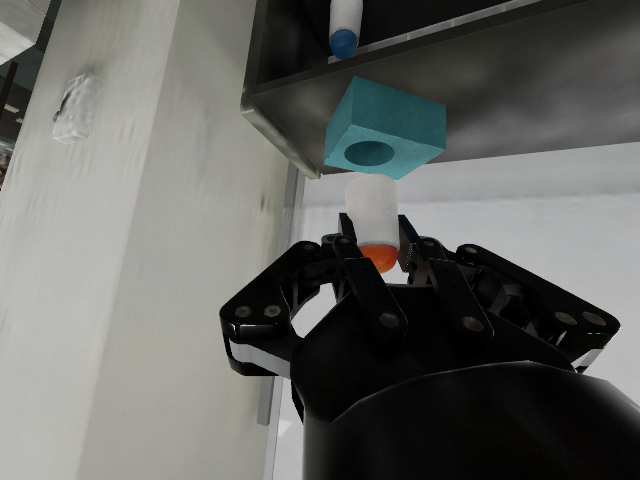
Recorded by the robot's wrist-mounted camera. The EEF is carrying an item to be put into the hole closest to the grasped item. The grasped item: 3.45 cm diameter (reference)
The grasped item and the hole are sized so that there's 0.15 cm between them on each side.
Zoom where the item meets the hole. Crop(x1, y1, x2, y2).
crop(220, 80, 450, 310)
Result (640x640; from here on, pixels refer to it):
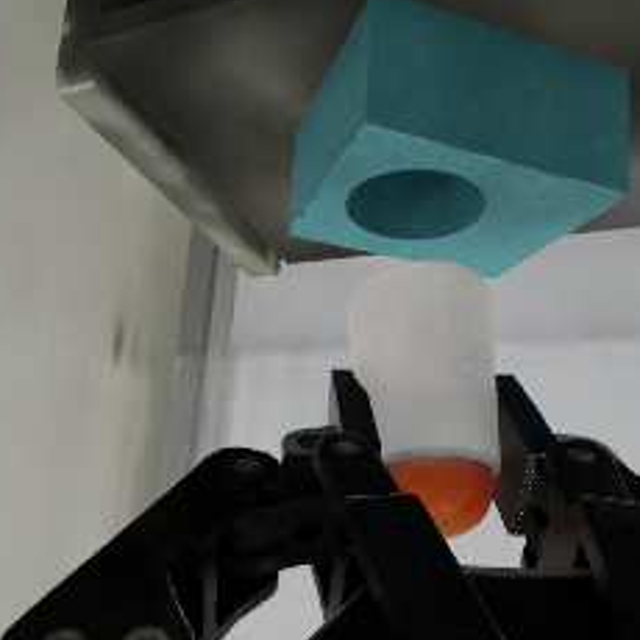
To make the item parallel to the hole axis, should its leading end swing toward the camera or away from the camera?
Toward
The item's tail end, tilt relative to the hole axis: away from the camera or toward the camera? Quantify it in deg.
11° toward
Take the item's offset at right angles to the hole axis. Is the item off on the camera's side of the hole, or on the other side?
the camera's side
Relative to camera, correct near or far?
Far
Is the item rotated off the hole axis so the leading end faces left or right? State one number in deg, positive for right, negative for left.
-5
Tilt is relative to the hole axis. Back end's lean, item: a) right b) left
a
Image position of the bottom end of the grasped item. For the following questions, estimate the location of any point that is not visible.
[417, 300]
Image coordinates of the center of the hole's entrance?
[414, 207]
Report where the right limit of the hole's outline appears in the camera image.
[485, 207]
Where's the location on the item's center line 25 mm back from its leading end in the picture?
[423, 392]
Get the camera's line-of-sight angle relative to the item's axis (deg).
58
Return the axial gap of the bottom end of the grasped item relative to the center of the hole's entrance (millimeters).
32
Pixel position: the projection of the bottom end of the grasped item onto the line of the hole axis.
[408, 320]
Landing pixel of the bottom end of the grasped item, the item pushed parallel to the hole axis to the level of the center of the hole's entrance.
[423, 179]
